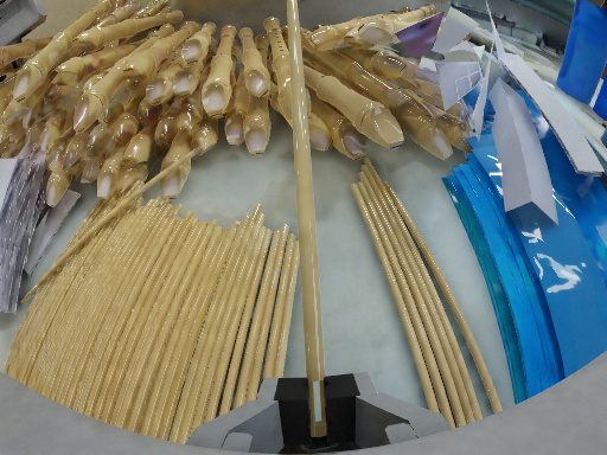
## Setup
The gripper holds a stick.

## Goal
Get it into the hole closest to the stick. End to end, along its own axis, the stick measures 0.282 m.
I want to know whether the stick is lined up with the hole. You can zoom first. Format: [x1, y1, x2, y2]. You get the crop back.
[260, 330, 380, 450]
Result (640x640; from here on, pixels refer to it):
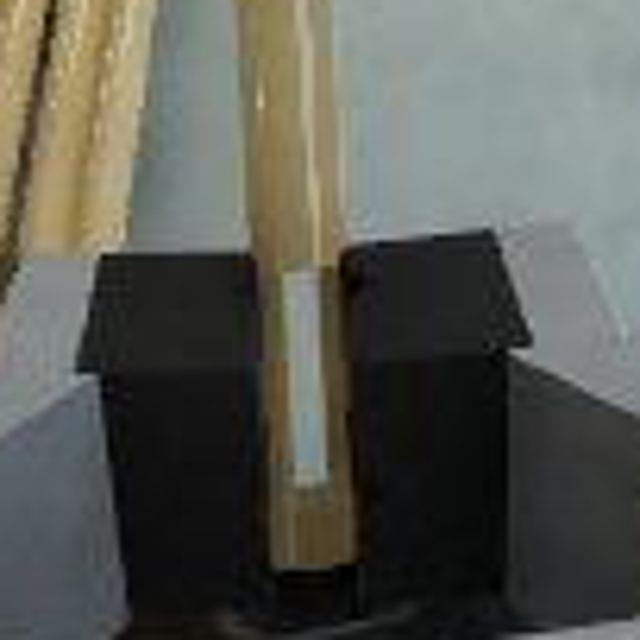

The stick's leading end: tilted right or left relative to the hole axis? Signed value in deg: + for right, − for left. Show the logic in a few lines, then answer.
Leading end at [314, 556]
30 mm back along its center line: [291, 132]
If it were straight, that would be at [250, 145]
The difference has a component of 42.3 px right
At about 16.9 px/mm, that's 42.3 / 16.9 = 2.5 mm
Its back end leans asin(2.5 / 30) = 5° that way, so its leading end points left
Final answer: -5

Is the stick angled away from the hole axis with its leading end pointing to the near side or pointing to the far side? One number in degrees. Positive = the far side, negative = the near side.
-4

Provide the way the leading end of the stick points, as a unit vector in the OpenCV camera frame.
[0.06, 0.97, -0.23]

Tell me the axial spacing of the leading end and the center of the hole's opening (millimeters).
4.1

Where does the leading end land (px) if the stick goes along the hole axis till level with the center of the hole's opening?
[322, 603]
